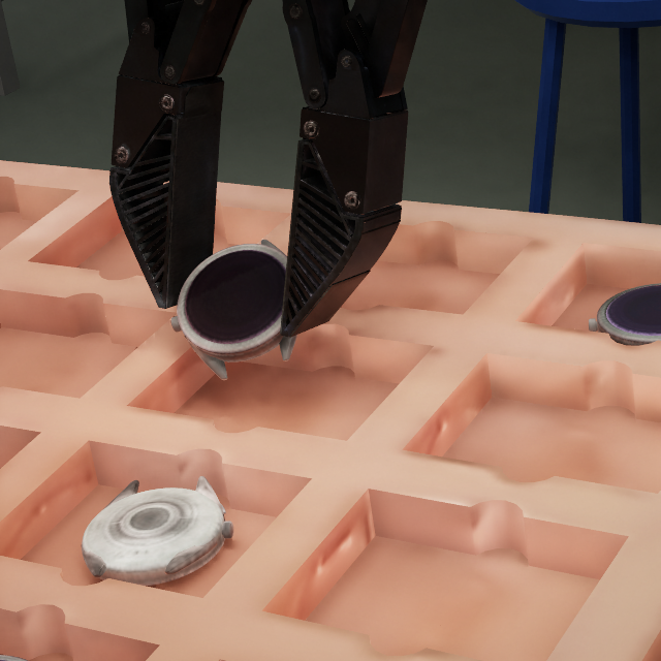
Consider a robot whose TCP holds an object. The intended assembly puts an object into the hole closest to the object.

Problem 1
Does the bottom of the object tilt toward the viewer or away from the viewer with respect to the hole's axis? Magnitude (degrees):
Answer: 29° away
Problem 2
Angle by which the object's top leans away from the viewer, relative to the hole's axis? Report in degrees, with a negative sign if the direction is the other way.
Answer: -29
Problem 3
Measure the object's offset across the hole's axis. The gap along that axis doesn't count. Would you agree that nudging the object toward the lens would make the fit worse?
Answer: No
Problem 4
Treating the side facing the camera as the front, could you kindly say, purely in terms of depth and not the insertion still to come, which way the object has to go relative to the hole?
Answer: Toward the front
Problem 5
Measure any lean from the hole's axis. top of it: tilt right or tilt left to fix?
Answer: right
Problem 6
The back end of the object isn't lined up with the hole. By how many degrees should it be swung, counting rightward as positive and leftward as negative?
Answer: +12°
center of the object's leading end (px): (246, 312)
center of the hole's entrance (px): (281, 377)
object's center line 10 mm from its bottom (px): (237, 295)
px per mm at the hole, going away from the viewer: 1.5
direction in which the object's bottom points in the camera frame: [0.28, 0.52, 0.81]
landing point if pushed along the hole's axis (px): (253, 346)
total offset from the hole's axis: 25.5 mm
